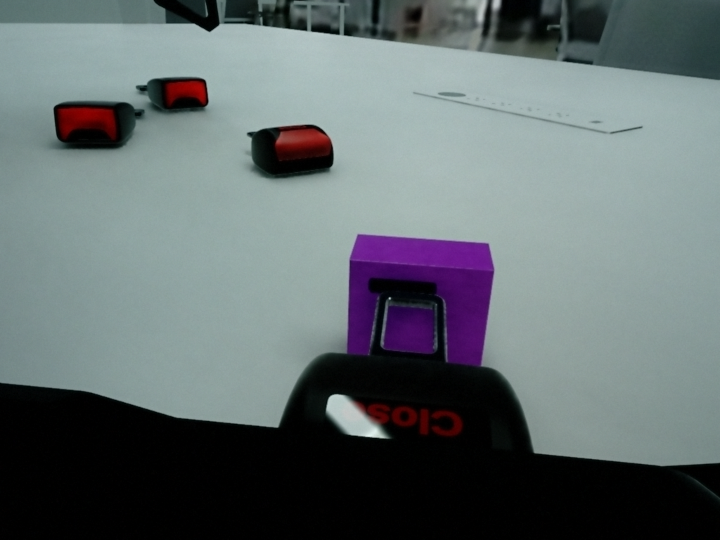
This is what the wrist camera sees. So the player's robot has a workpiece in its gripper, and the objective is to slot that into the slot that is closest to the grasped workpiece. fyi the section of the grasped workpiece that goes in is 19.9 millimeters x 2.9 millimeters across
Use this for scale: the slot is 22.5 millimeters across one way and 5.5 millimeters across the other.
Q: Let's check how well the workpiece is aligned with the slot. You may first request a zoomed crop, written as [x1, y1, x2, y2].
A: [220, 160, 560, 500]
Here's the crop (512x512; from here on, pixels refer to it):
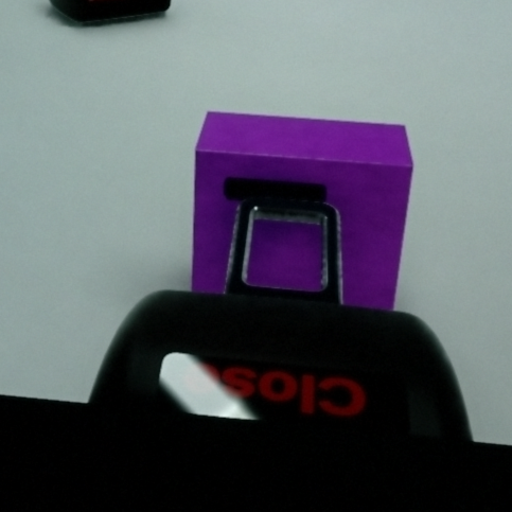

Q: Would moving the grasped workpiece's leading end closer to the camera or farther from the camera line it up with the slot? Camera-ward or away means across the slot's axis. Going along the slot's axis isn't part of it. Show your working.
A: Leading end at (288, 203), slot at (274, 192)
Gap along the axis ≈ 18.2 mm
Pushed straight in, it lands at (291, 165)
Its miss has a component of 28.4 px closer to the camera
Scale that way ≈ 4.15 px/mm
Offset = 28.4 / 4.15 = 6.8 mm
So: Farther

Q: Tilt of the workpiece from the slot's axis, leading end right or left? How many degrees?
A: 1° left

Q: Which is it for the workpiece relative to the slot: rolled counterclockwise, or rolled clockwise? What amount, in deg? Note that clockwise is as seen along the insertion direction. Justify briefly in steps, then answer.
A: Across its leading end, its midline runs from (243, 199) to (334, 207)
Matched to the slot, that would run from (243, 200) to (334, 207)
So it's rolled about 1° clockwise
So: 1° clockwise

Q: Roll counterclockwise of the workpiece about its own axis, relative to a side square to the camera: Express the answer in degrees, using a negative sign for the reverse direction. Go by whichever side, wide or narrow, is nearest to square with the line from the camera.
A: -1

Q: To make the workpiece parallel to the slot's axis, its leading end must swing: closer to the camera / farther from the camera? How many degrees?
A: 6° farther

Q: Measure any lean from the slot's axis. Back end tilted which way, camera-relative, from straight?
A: Away from the camera.
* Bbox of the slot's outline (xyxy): [223, 176, 327, 207]
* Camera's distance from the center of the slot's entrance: 19.6 cm
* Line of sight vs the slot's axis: 26°
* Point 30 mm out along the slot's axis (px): (266, 262)
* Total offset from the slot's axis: 7.5 mm
